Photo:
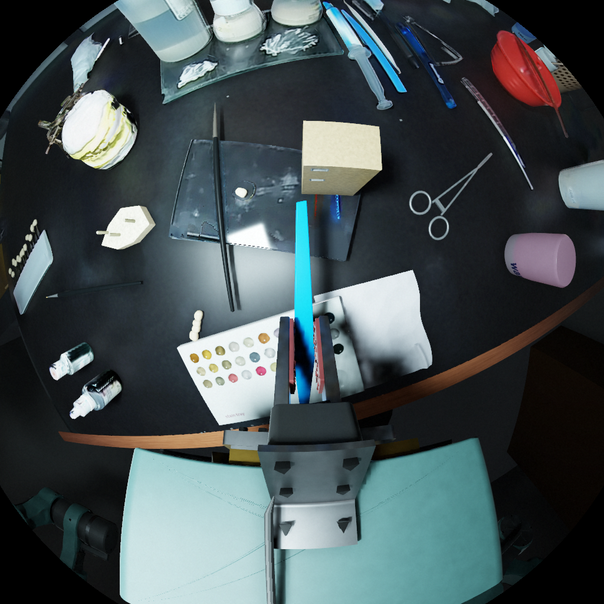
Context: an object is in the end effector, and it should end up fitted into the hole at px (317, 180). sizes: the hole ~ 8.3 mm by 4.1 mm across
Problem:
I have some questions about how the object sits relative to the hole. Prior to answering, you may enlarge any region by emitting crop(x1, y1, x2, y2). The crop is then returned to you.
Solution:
crop(260, 150, 360, 250)
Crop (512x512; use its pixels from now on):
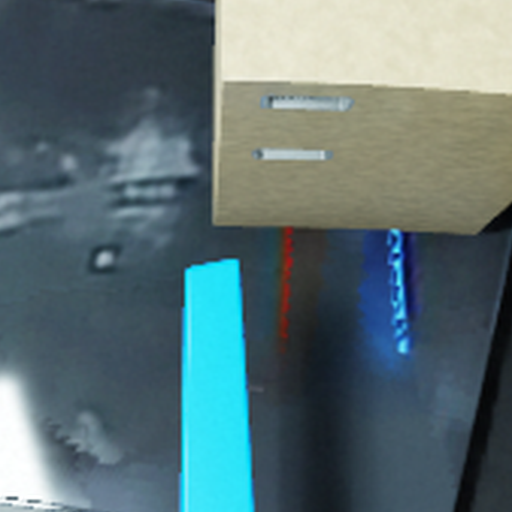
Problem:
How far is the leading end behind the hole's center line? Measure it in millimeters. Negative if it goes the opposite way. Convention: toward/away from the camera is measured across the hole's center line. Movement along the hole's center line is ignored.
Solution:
-2.0
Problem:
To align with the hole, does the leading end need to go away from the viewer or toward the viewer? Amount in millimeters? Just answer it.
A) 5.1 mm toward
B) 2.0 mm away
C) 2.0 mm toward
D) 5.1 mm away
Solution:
B
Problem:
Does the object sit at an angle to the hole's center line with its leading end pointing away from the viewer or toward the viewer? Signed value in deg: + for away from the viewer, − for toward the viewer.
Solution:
1
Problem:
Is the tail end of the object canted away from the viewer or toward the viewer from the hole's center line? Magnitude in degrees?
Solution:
toward, 1°
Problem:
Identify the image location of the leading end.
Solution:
x=212, y=260
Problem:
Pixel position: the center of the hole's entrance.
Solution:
x=292, y=154
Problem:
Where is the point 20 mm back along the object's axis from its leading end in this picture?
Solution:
x=215, y=434
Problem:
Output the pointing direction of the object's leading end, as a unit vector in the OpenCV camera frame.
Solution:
[-0.02, -0.98, -0.22]
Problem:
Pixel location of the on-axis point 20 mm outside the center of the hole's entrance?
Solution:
x=292, y=321
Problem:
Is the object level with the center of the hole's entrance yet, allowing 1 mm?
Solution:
no
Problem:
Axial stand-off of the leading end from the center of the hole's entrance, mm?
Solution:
13.3 mm
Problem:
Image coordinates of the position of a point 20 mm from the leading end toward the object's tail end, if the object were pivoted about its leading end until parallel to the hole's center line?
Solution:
x=212, y=434
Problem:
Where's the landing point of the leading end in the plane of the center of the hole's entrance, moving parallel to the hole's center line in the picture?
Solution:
x=212, y=149
